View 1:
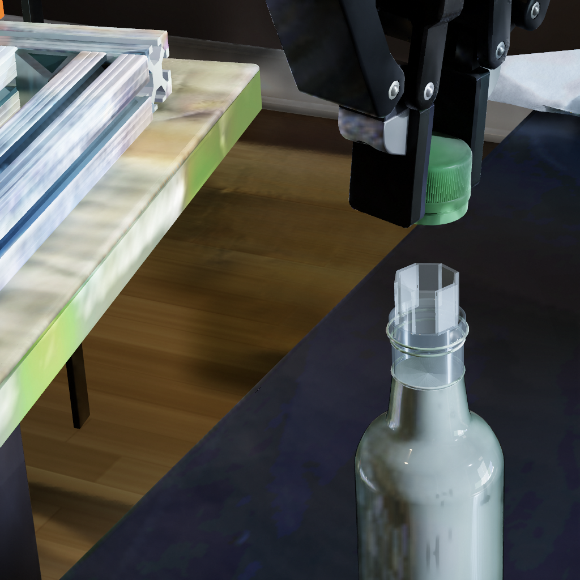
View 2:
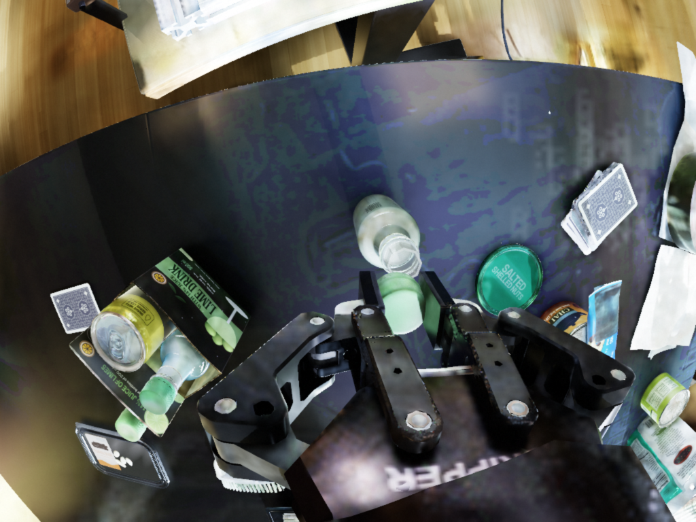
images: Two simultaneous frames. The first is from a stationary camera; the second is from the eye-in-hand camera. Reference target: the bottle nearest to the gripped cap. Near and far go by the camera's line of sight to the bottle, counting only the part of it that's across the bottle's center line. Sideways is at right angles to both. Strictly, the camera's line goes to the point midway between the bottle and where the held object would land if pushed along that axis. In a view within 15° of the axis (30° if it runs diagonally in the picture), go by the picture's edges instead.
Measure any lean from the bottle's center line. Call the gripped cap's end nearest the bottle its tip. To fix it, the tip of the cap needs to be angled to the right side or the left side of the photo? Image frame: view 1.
It needs to be angled to the right side.
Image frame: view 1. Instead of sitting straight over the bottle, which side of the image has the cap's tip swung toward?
Left
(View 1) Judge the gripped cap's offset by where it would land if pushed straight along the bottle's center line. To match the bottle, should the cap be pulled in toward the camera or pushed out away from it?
Pushed out
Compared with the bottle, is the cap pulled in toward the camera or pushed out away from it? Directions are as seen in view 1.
Pulled in
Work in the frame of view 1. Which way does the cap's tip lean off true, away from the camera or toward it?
Away
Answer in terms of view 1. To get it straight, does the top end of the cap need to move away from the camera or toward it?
Away
